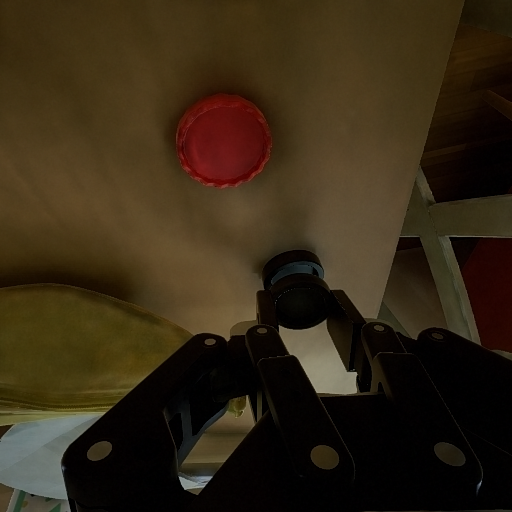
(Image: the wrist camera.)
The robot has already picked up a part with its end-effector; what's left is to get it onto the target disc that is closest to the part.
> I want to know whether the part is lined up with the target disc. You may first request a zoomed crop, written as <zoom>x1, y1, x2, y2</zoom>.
<zoom>240, 250, 340, 350</zoom>
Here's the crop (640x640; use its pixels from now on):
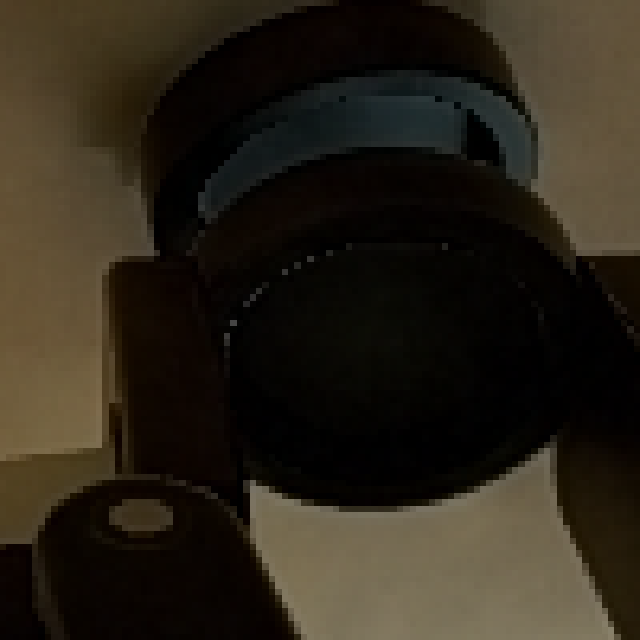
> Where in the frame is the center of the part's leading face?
[375, 302]
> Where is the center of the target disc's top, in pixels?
[347, 200]
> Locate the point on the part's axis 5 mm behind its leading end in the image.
[382, 346]
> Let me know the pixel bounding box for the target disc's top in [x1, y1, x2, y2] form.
[153, 66, 540, 319]
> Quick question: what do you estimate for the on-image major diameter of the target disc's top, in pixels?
399 px
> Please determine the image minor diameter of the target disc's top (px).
233 px
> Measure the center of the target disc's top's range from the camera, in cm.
17.5 cm
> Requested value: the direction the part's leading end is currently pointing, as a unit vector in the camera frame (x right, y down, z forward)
[-0.01, -0.58, 0.82]
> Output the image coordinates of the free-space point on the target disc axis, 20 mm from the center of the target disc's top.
[416, 414]
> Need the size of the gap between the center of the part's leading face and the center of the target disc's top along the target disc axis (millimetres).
7.7 mm
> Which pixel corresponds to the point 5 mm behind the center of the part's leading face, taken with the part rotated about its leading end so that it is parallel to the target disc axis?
[392, 355]
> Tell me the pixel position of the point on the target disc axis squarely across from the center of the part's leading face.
[372, 278]
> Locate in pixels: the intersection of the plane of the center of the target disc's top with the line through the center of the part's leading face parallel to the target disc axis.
[350, 224]
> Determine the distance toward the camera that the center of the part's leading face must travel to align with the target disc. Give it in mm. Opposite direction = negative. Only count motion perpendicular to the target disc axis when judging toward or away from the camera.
3.2
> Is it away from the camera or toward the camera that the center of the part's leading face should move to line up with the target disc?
toward
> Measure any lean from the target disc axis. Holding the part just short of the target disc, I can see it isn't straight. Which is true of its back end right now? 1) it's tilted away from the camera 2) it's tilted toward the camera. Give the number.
2
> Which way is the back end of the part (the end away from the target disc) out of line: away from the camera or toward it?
Toward it
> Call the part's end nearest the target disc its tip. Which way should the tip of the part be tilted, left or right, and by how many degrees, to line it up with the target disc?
Left, 6 degrees
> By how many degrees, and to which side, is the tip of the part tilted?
6° to the right
